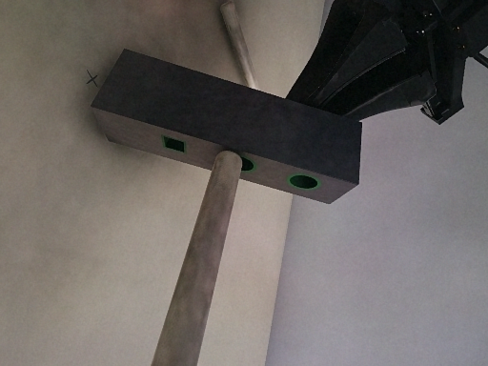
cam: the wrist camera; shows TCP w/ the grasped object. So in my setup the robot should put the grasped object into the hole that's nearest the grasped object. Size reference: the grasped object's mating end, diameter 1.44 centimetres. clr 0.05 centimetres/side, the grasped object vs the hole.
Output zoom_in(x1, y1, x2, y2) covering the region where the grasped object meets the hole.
zoom_in(160, 130, 290, 260)
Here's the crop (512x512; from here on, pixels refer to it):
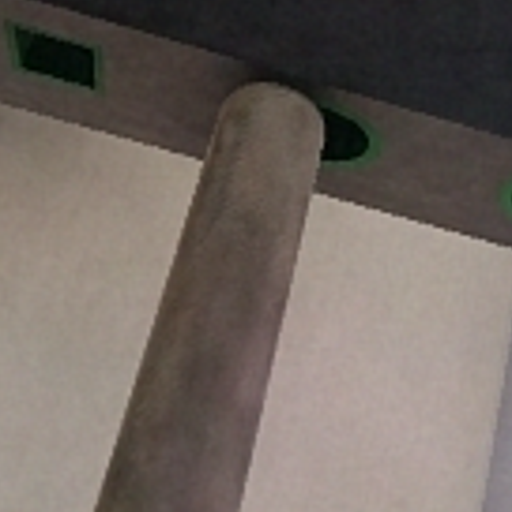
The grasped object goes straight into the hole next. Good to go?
No. Swing the grasped object's tail end 14.0° further from the camera, pivoting on its leading end. Move the grasped object 0.60 cm to the right and 0.52 cm further from the camera. Then slide it straight in.
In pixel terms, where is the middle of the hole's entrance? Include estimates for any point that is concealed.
(315, 133)
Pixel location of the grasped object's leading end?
(275, 112)
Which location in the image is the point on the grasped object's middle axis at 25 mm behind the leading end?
(236, 258)
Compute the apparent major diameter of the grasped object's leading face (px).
101
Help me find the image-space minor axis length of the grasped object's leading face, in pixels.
68
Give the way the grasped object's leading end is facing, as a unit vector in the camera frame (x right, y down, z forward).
[0.16, -0.77, 0.62]
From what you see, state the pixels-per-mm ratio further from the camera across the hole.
3.4
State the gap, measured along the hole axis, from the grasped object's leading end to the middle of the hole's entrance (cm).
0.13
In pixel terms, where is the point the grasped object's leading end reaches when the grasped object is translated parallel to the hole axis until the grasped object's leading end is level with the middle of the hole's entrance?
(278, 104)
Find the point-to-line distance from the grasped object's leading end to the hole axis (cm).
0.80
